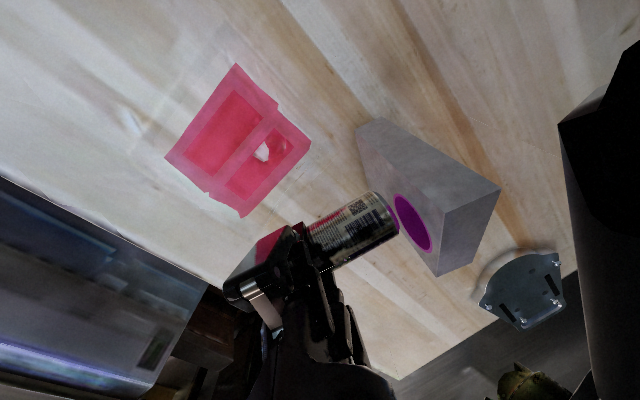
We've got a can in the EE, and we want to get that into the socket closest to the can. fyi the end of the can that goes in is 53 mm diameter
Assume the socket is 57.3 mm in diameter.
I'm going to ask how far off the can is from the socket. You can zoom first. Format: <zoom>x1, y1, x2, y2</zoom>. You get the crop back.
<zoom>270, 120, 470, 320</zoom>
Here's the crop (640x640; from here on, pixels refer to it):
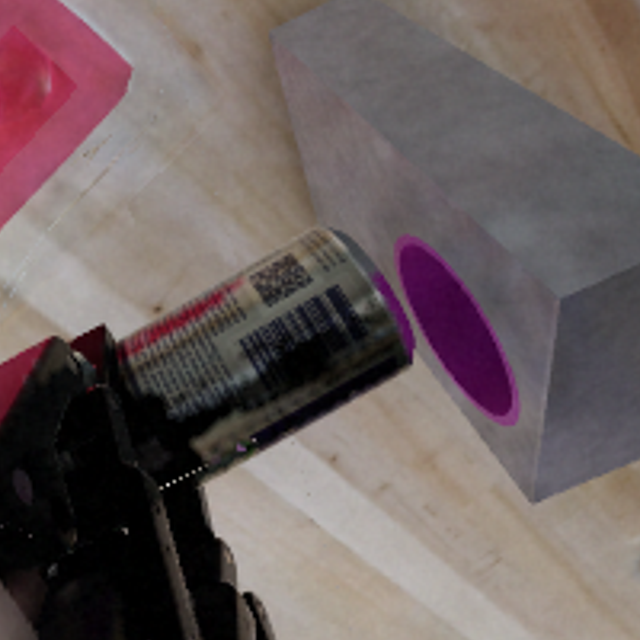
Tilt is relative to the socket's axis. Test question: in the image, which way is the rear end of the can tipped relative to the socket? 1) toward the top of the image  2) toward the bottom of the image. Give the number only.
2
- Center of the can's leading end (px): [372, 289]
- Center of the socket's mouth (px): [449, 327]
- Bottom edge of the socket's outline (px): [498, 415]
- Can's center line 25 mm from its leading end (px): [304, 328]
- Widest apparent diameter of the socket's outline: 196 px
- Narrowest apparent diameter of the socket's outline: 58 px
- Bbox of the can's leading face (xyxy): [332, 227, 418, 353]
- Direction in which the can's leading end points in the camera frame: [0.86, -0.50, -0.05]
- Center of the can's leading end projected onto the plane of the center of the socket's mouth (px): [417, 269]
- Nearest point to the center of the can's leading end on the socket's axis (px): [404, 348]
